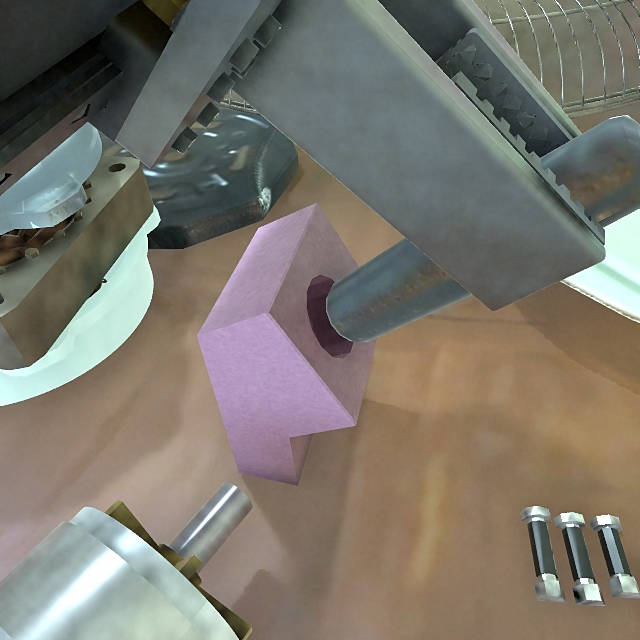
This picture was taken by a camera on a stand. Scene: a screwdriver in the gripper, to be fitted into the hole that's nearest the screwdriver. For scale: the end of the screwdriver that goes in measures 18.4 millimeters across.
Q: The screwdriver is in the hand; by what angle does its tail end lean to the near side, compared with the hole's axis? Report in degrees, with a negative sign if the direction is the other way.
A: 15

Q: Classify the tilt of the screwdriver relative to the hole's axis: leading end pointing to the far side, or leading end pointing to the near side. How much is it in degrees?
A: 15 deg to the far side

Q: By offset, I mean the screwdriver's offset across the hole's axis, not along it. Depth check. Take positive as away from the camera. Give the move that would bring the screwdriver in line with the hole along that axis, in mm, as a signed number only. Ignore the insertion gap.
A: -4.3

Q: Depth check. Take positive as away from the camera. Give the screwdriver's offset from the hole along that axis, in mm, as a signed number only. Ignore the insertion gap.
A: +4.3

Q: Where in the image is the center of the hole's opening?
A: [331, 316]

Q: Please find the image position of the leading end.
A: [346, 314]

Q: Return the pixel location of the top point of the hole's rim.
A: [319, 274]

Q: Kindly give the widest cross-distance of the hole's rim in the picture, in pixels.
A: 86

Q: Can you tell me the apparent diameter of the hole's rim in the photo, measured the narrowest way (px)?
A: 42

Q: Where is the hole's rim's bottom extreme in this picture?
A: [344, 358]

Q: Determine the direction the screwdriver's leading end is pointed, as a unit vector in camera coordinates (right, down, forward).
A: [-0.62, 0.35, 0.70]

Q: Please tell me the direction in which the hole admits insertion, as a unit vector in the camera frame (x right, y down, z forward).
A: [-0.82, 0.25, 0.51]

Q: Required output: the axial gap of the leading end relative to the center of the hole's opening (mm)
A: 1.9

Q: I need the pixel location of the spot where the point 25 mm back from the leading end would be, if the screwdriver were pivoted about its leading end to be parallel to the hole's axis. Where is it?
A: [432, 288]

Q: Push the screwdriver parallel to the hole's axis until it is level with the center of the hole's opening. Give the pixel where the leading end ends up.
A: [340, 316]
